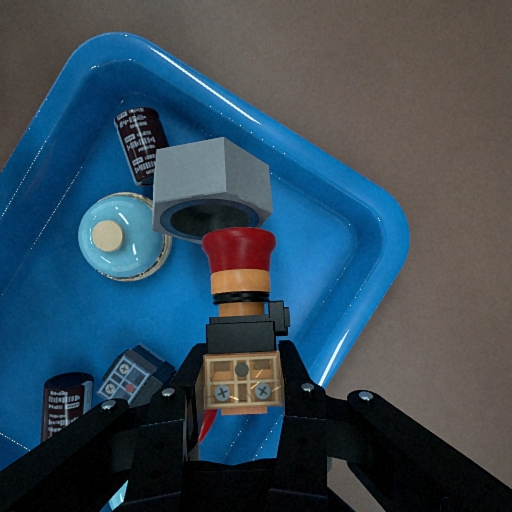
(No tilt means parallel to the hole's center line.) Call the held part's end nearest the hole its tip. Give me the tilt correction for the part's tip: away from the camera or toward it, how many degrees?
Away from the camera, 6°
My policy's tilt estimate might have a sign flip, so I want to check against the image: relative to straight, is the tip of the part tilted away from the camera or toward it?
The tip is tilted toward the camera.
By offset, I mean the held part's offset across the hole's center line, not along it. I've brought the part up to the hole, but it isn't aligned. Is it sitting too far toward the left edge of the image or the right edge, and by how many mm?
The right edge, 14.6 mm
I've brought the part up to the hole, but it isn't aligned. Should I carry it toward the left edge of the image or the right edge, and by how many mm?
The left edge, 14.6 mm
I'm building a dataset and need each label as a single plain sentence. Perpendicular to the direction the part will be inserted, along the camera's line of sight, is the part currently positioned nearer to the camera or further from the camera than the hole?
It is positioned nearer to the camera.
